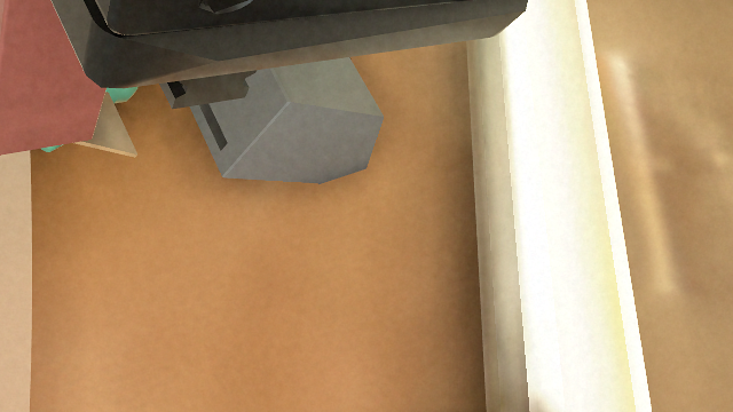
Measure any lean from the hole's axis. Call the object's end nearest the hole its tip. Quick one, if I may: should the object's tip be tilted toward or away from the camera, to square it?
Toward
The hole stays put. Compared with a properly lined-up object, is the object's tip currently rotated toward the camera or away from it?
The tip is rotated 12° away from the camera.
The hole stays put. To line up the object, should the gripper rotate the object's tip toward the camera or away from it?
Rotate the tip 12° toward the camera.
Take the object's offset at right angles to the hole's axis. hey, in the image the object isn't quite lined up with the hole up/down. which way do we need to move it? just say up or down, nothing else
up
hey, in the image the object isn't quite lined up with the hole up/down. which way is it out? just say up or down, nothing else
down
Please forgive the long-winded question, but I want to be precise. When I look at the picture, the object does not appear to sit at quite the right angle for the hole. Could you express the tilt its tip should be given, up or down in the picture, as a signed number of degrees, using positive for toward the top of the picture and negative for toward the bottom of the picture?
+7°
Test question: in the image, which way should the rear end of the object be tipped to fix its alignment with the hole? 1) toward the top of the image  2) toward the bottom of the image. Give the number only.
2
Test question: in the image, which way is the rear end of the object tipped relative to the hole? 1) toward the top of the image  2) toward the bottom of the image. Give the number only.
1
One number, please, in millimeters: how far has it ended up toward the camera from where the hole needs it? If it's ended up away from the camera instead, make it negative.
-1.8 mm
